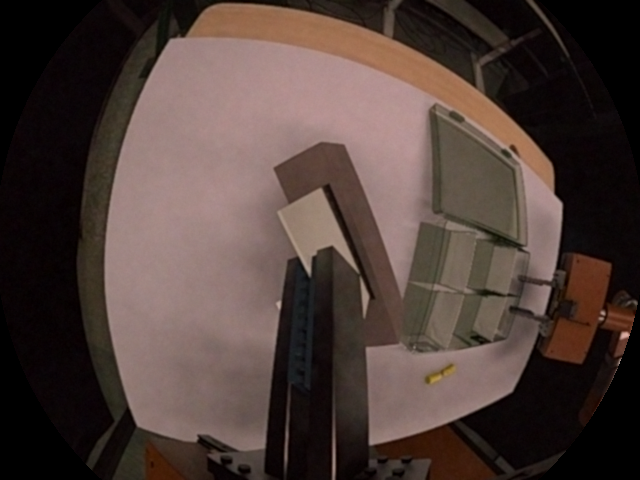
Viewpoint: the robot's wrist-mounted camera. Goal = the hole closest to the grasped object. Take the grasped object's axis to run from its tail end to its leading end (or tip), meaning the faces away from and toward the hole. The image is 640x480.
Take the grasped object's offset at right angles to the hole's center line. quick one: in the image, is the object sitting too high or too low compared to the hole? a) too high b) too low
a
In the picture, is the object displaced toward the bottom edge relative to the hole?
No
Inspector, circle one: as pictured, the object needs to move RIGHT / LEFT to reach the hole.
Right
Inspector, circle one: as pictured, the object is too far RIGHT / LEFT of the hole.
Left
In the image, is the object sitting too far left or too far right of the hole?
Left
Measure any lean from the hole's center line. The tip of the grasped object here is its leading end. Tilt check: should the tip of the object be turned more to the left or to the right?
right
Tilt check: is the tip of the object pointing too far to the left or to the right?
left
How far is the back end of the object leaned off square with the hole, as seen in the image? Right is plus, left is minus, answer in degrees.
4.8°
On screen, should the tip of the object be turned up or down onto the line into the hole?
down
